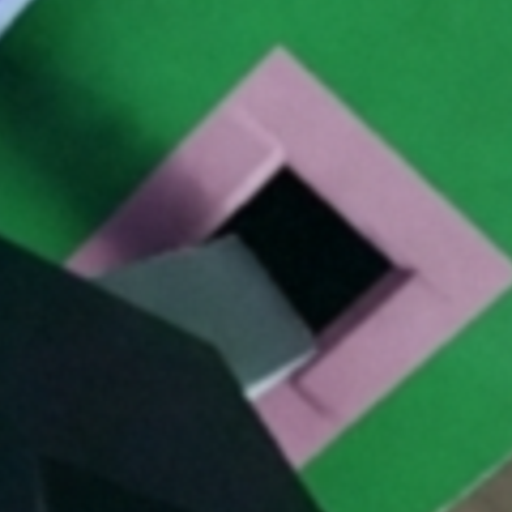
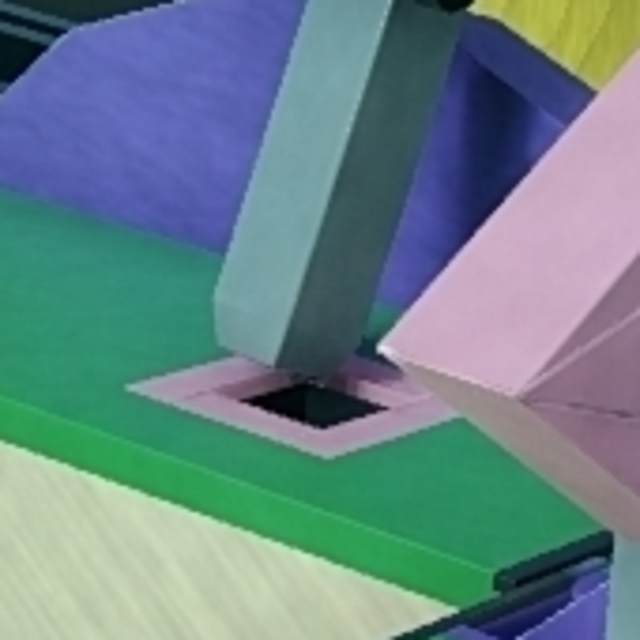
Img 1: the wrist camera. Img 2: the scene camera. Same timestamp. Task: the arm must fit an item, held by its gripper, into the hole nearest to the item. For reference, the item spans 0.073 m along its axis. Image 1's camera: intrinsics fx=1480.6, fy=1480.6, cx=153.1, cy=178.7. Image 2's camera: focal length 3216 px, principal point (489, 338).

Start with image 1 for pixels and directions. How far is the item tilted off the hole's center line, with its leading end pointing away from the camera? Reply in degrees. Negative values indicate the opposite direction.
11
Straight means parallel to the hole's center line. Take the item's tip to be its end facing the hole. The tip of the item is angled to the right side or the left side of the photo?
It is angled to the right side.
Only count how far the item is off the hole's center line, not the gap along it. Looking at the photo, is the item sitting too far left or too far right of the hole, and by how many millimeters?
Too far left, 1.8 mm
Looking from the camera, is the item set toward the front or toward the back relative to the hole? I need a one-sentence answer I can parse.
It is set toward the back.
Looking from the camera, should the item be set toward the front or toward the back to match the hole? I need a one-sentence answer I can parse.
It should be set toward the front.
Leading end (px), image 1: (243, 323)
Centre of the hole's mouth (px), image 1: (286, 269)
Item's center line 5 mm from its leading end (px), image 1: (219, 333)
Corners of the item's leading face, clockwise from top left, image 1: (168, 309), (252, 242), (321, 337), (235, 402)
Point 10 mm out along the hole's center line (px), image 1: (269, 326)
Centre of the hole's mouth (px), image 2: (314, 395)
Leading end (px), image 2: (272, 364)
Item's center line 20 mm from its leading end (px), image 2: (341, 150)
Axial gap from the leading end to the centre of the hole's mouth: 1.7 mm
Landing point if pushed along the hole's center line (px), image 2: (271, 382)
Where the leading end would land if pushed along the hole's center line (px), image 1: (246, 313)
